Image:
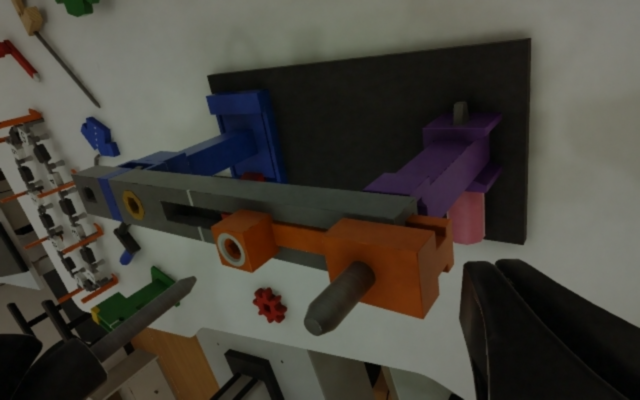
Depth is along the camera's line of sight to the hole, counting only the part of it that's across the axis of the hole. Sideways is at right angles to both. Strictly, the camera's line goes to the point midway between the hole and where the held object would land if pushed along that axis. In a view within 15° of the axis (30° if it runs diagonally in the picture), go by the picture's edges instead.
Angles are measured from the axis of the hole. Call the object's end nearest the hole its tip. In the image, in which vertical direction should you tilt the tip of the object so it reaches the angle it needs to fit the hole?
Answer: Down

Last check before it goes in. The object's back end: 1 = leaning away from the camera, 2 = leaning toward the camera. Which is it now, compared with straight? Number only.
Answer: 1

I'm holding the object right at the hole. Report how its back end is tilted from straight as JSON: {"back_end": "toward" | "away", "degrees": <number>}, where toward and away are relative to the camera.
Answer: {"back_end": "away", "degrees": 6}

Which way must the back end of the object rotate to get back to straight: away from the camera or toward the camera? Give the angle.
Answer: Toward the camera, 6°

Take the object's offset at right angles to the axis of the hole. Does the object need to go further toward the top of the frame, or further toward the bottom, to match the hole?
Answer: Further toward the top

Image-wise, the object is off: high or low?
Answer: Low

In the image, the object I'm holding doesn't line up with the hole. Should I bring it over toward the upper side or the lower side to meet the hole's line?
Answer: upper
